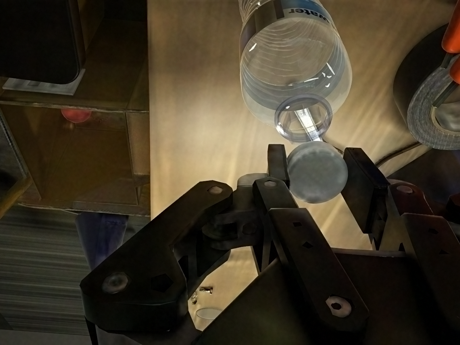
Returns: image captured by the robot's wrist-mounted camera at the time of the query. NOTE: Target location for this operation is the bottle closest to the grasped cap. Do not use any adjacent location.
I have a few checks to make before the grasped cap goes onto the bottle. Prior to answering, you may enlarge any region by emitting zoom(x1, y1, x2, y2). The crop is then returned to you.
zoom(260, 110, 380, 230)
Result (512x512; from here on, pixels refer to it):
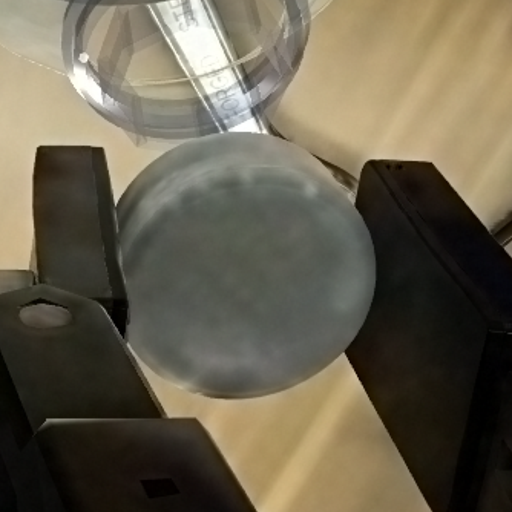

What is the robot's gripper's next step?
Swing the grasped cap's tail end 4 degrees left and 19 degrees away from the camera, pivoting on its leading end. Move the grasped cap 2.6 mm towards the camera. Then push it straight on.

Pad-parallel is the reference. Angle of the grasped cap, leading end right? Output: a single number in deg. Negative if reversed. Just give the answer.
-1
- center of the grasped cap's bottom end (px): [226, 247]
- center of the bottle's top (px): [196, 90]
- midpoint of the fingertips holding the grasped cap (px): [222, 233]
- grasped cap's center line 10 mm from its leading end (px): [243, 291]
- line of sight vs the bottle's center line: 41 degrees
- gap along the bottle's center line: 22.9 mm
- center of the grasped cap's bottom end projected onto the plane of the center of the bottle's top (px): [199, 106]
